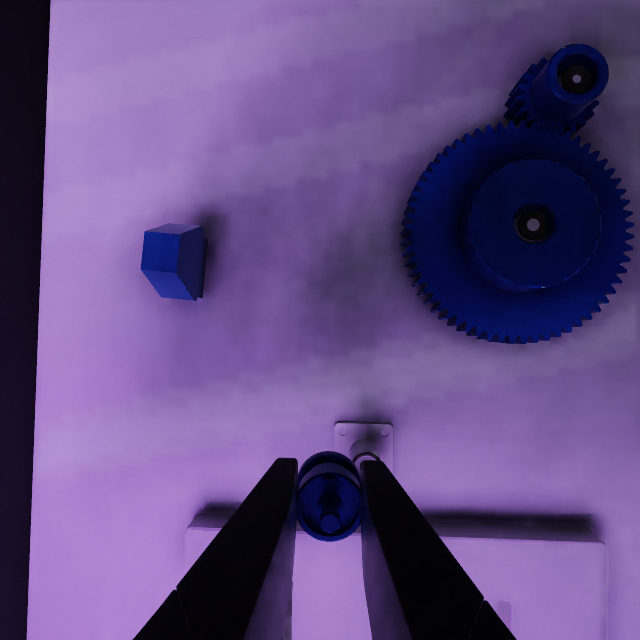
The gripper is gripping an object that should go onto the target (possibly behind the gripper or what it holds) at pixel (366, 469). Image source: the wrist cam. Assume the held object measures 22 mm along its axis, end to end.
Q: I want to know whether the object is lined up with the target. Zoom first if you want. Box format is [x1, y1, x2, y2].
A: [230, 410, 420, 600]
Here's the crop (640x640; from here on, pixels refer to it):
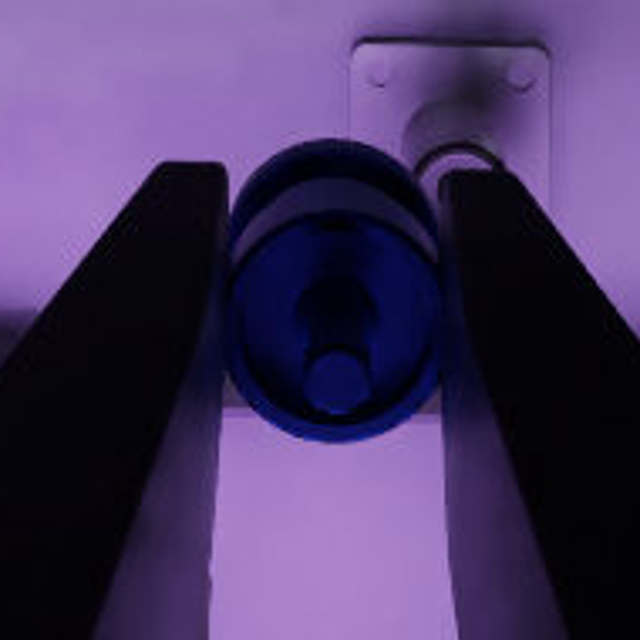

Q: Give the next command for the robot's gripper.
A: Move the object 9 mm right and 2 mm farther from the camera. Then slide it straight on.
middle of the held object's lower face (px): (332, 242)
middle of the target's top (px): (460, 199)
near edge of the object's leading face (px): (323, 134)
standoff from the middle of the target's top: 15 mm
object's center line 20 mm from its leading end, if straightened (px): (326, 366)
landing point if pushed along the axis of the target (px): (336, 179)
